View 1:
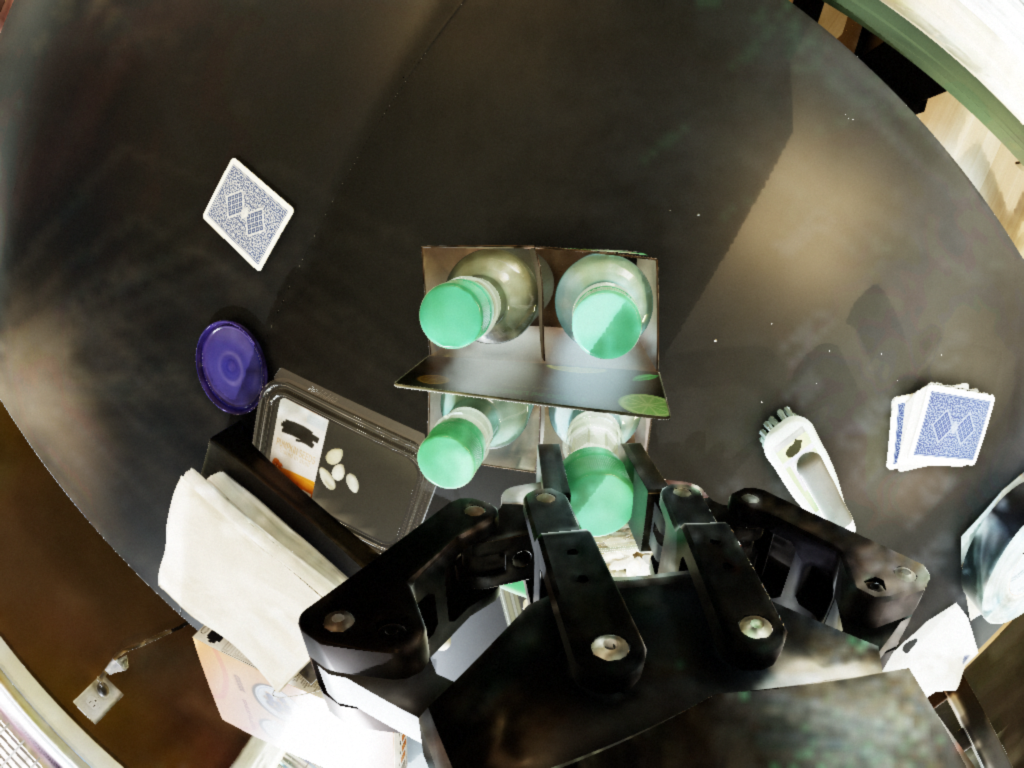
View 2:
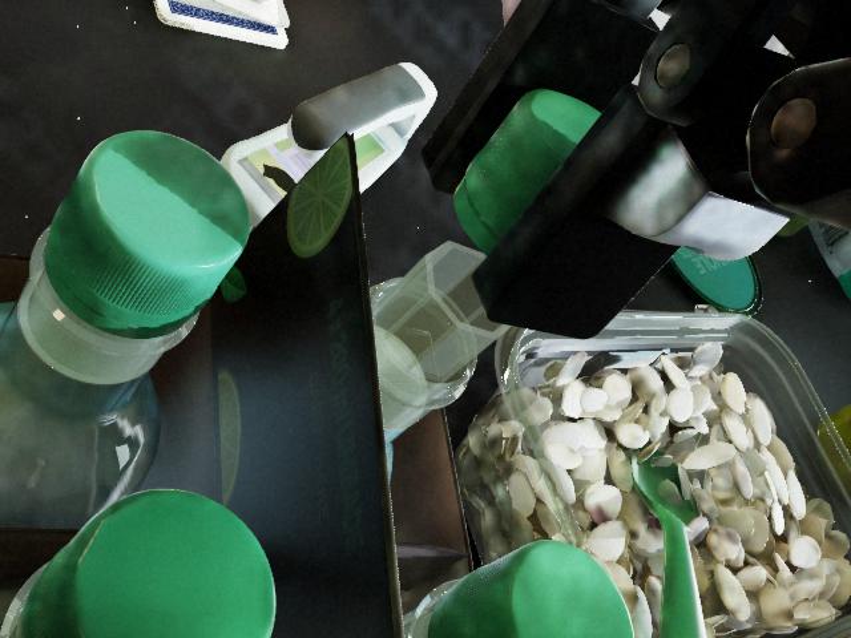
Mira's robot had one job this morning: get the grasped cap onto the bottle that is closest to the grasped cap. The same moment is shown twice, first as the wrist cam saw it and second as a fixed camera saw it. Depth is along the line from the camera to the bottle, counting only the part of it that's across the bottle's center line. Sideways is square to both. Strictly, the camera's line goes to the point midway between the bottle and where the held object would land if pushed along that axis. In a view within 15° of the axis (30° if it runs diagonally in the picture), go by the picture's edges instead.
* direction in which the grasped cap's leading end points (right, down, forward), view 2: [-0.50, 0.64, 0.59]
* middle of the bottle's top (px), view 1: x=593, y=466
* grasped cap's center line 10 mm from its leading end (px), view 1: x=594, y=491
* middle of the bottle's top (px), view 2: x=471, y=289
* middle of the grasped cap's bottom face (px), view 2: x=518, y=232
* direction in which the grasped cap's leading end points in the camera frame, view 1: [0.01, -0.26, 0.97]
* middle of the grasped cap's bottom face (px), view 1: x=590, y=478
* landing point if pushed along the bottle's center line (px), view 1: x=591, y=458
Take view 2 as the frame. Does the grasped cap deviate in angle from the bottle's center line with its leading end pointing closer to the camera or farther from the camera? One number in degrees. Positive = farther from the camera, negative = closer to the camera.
-5
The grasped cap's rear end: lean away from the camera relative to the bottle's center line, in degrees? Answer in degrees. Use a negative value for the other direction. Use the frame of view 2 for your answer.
5
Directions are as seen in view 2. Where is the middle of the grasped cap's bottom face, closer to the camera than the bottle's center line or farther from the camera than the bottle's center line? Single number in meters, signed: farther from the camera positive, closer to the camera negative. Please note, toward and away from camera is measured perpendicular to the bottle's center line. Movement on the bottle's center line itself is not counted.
-0.003
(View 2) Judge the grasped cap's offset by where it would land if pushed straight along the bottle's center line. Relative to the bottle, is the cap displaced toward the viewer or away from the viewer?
Toward the viewer
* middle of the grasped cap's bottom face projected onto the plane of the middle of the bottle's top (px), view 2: x=457, y=289
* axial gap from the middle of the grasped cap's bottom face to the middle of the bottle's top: 0.017 m
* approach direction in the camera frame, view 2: [-0.55, 0.51, 0.66]
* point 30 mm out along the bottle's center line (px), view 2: x=585, y=185
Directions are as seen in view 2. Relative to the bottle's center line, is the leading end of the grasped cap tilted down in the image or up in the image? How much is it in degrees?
8° down
